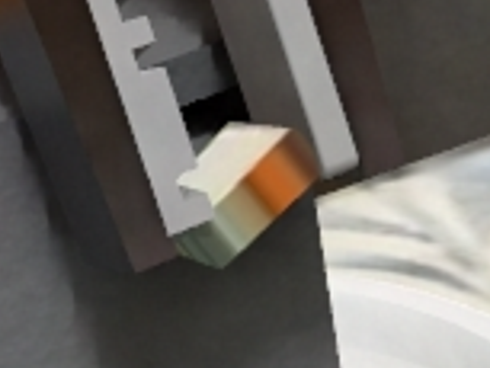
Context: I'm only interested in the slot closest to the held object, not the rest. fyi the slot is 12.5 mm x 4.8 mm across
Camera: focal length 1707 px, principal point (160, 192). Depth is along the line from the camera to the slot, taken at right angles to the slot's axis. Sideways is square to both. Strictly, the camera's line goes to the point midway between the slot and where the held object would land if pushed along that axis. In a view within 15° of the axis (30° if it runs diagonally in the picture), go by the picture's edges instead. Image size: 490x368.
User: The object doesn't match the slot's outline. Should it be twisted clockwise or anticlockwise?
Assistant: clockwise

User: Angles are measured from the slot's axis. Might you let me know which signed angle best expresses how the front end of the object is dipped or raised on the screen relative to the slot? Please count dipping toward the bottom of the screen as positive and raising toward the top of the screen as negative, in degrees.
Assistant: +8°

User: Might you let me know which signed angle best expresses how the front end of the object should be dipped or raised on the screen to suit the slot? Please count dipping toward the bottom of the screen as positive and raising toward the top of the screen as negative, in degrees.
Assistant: -8°

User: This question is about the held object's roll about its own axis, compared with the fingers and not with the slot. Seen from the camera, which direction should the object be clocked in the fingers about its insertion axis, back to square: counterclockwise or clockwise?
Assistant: clockwise

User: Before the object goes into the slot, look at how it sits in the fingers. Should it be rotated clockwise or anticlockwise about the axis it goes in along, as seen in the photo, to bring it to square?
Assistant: It should be rotated clockwise.

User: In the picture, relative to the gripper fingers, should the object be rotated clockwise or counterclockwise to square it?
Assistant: It should be rotated clockwise.

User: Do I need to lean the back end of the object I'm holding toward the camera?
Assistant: No.

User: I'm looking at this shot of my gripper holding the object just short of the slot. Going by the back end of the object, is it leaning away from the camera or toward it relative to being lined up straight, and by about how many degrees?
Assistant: Toward the camera, 15°

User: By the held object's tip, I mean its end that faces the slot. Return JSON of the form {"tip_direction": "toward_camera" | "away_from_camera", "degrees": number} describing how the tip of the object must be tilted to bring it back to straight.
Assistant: {"tip_direction": "toward_camera", "degrees": 15}

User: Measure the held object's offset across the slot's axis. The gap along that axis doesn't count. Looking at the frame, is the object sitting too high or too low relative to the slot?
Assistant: Too low
